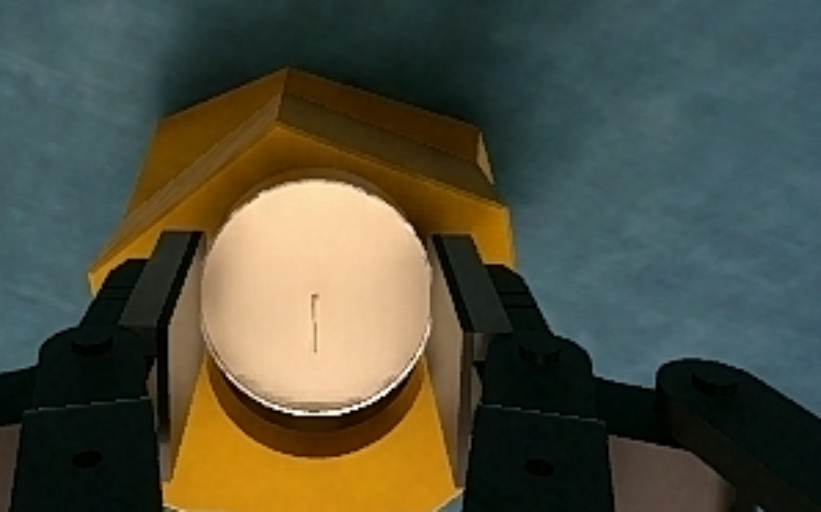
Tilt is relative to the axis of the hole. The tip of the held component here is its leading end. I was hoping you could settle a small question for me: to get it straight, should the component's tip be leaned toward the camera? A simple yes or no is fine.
Yes
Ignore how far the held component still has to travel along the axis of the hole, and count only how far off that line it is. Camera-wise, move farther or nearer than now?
Farther
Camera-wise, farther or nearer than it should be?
Nearer
